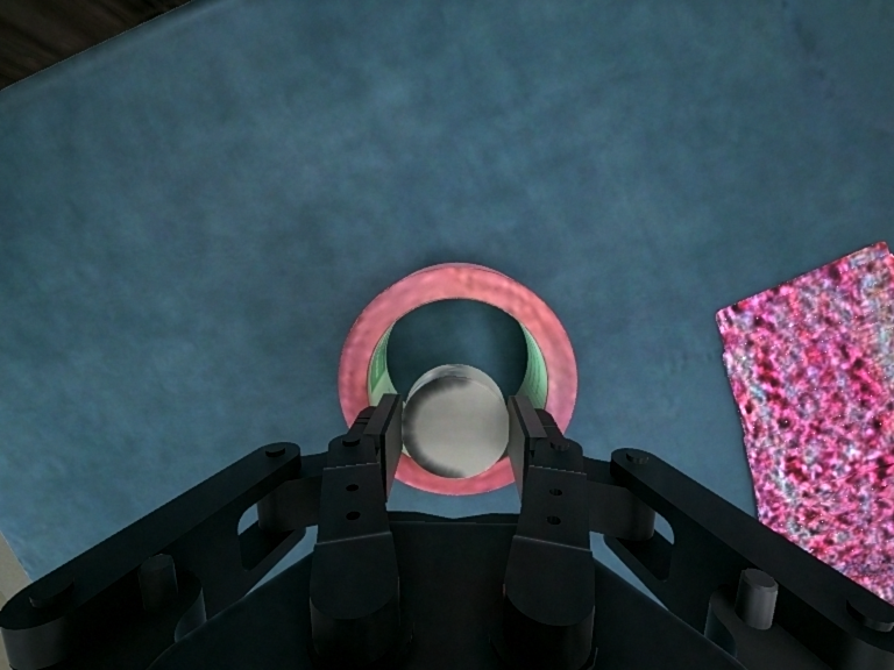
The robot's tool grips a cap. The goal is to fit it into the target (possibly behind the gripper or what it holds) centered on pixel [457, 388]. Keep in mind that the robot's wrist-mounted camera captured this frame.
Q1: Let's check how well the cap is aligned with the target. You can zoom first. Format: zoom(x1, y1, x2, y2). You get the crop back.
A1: zoom(300, 180, 640, 520)
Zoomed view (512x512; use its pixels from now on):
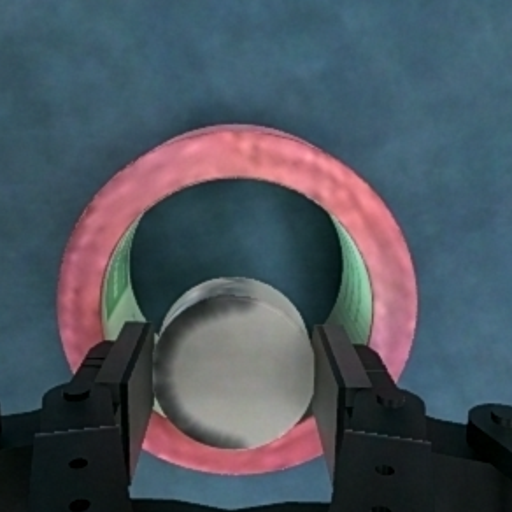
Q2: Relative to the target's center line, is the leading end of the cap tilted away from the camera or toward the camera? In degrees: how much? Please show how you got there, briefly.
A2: Leading end at (233, 348)
10 mm back along its center line: (233, 362)
If it were straight, that would be at (233, 363)
The difference has a component of 0.5 px toward the camera
At about 3.66 px/mm, that's 0.5 / 3.66 = 0.1 mm
Its back end leans asin(0.1 / 10) = 1° that way, so its leading end points away from the camera
=> Away, 1 degree
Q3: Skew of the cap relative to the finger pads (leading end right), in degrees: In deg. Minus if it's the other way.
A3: 0
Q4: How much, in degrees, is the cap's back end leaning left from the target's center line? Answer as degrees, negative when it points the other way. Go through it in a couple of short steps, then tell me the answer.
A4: Leading end at (233, 348)
10 mm back along its center line: (233, 362)
If it were straight, that would be at (233, 363)
The difference has a component of 0.1 px left
At about 3.91 px/mm, that's 0.1 / 3.91 = 0.0 mm
Its back end leans asin(0.0 / 10) = 0° that way
=> 0
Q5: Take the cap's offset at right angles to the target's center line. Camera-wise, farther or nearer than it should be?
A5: Farther
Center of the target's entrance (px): (236, 313)
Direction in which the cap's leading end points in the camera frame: [0.02, -0.19, 0.98]
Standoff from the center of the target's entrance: 4.9 mm
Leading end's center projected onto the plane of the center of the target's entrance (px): (233, 341)
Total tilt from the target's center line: 1 degree
